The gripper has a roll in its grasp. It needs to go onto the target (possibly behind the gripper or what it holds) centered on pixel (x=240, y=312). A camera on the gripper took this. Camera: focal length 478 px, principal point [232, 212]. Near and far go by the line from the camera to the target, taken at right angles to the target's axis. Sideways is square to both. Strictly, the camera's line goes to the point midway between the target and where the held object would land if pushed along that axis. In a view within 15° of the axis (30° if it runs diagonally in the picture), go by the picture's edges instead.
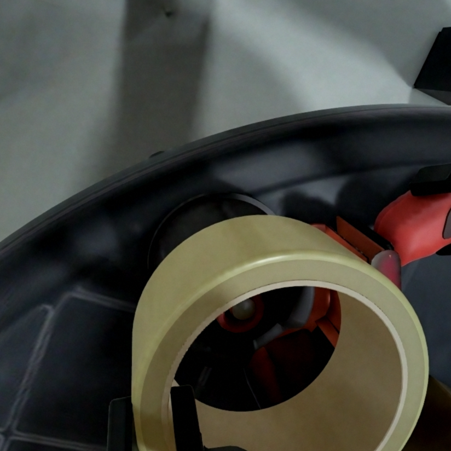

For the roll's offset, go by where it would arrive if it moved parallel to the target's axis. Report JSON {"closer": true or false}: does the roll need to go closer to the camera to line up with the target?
{"closer": false}

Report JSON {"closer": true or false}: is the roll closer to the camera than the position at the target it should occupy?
{"closer": true}

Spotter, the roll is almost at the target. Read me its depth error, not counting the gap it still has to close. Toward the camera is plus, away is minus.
+5 mm

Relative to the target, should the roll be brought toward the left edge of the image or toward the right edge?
It should be brought toward the left edge.

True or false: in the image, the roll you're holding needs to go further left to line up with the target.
True

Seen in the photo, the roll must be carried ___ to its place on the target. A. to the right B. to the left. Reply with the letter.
B

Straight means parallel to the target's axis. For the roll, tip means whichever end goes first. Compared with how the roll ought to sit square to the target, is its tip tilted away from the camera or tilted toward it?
Away from the camera
